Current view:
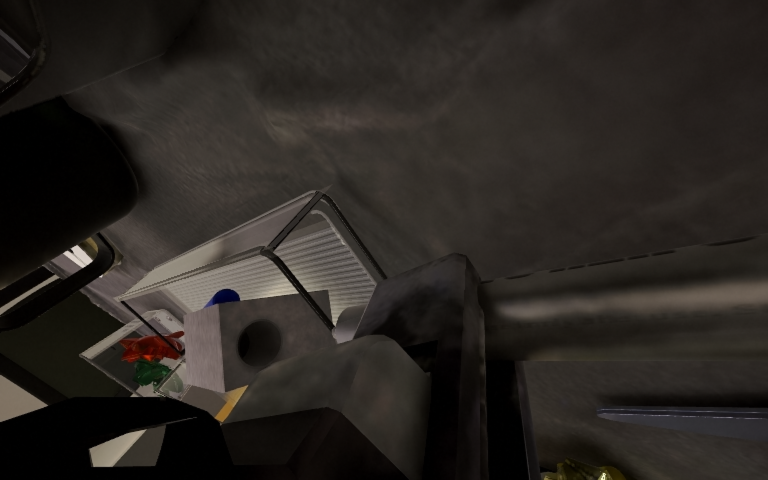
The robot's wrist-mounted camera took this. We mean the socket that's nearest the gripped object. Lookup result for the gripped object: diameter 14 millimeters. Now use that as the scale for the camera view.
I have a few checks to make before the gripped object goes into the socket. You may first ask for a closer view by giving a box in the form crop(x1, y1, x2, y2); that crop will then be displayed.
crop(180, 220, 390, 430)
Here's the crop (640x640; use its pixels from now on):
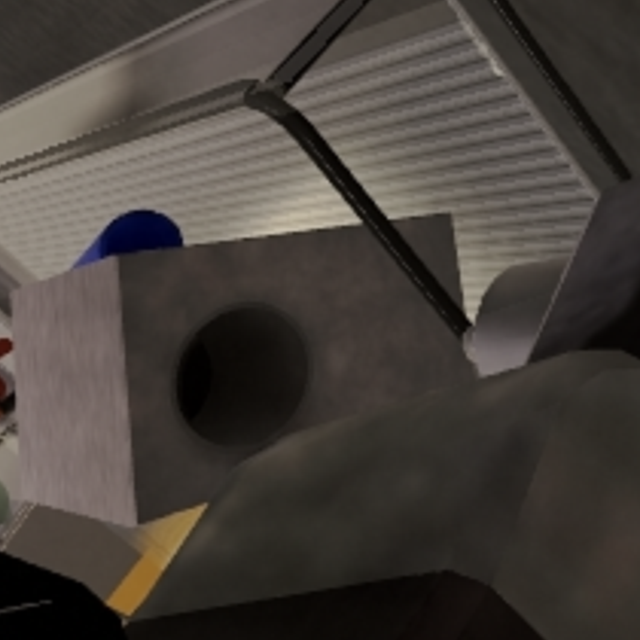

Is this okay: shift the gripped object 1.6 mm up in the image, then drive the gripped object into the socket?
No. That move goes the wrong way. Tilt the gripped object's rear end 3.5° closer to the camera, pivoting on its leading end. Shift the gripped object 1.6 mm down in the image. Then push it straight in.
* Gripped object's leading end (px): [469, 343]
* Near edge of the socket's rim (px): [176, 381]
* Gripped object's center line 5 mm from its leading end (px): [506, 340]
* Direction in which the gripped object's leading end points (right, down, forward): [-0.73, 0.25, 0.63]
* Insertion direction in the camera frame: [-0.69, 0.26, 0.68]
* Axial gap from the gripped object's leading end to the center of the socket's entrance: 50.0 mm
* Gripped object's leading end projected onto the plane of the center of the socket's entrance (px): [239, 362]
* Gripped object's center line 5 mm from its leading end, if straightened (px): [503, 340]
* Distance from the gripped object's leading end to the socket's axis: 1.8 mm
